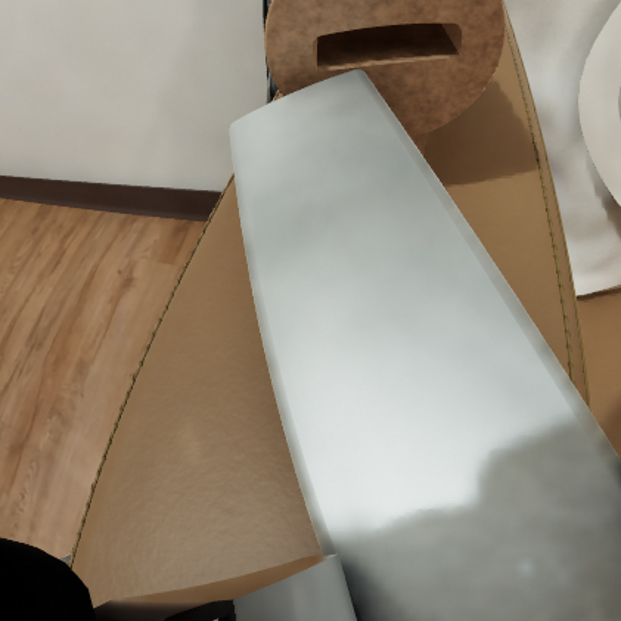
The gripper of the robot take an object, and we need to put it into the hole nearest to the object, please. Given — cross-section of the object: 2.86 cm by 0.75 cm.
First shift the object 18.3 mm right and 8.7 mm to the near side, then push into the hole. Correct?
No. Tilt the object's back end 13 degrees left, pivoting on its leading end. Twist it 10 degrees clockwise, as seen from its back end. Then make that move, and guide it straight in.
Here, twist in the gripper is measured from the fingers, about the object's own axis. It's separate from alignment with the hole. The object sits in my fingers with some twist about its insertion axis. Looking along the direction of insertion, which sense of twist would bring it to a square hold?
Clockwise
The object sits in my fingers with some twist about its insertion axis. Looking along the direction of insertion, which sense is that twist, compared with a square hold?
Counterclockwise
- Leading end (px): (299, 106)
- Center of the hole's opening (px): (388, 44)
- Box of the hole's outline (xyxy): [313, 22, 461, 70]
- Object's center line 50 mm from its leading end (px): (385, 325)
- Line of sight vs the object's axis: 31 degrees
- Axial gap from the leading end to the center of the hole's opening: 5.9 mm
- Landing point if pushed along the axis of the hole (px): (300, 91)
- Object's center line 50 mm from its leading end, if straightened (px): (291, 346)
